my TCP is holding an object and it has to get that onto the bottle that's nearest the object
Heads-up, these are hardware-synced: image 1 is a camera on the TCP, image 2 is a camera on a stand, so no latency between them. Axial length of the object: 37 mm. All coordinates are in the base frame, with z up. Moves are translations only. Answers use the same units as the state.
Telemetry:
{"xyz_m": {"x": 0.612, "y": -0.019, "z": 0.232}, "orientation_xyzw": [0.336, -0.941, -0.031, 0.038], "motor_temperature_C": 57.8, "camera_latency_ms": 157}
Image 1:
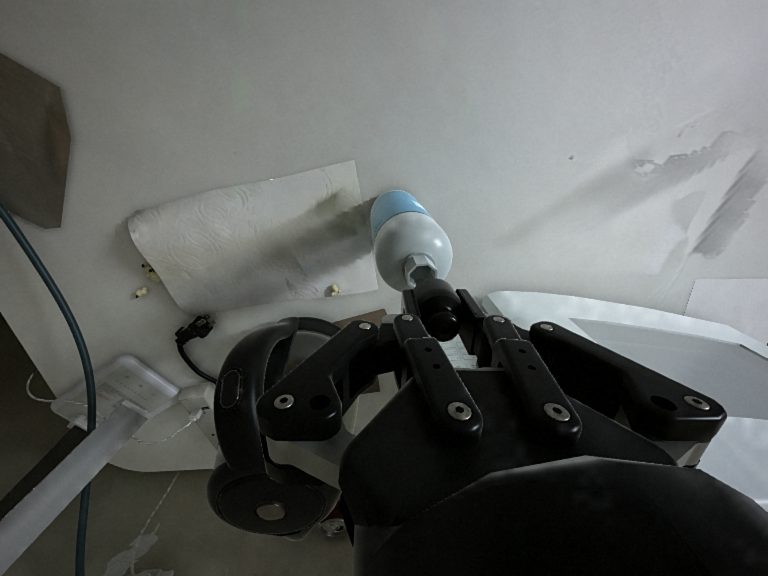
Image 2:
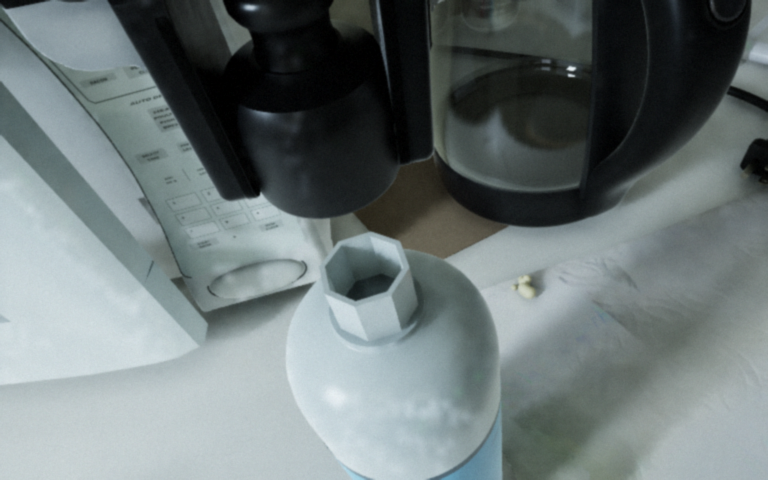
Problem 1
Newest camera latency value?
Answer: 157 ms

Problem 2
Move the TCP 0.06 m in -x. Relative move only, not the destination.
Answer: {"x": -0.060, "y": 0.000, "z": 0.000}
